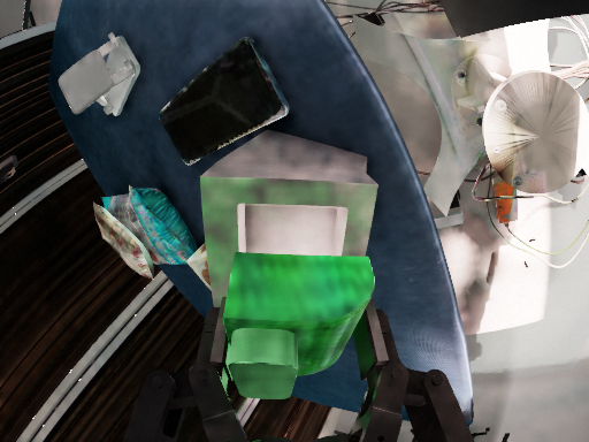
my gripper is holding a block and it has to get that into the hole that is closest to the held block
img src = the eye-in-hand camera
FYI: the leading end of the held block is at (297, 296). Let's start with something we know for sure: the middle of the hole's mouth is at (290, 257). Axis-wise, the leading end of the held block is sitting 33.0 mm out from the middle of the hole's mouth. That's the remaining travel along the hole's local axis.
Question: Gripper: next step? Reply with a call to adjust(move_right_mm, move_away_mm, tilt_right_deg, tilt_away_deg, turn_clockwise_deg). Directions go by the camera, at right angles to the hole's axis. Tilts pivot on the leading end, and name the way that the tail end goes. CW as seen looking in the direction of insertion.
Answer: adjust(-2.9, -4.1, 1, -15, -1)

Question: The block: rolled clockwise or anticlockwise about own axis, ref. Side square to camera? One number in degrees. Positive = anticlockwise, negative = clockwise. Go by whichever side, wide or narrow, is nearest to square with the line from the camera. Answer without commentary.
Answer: -6
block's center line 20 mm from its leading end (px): (298, 329)
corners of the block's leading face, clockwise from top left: (234, 249), (370, 254), (340, 326), (243, 323)
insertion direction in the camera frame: [-0.03, -0.41, 0.91]
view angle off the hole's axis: 32°
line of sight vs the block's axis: 55°
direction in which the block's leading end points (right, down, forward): [-0.02, -0.63, 0.77]
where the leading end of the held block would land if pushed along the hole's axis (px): (295, 262)
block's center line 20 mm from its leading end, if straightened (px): (298, 323)
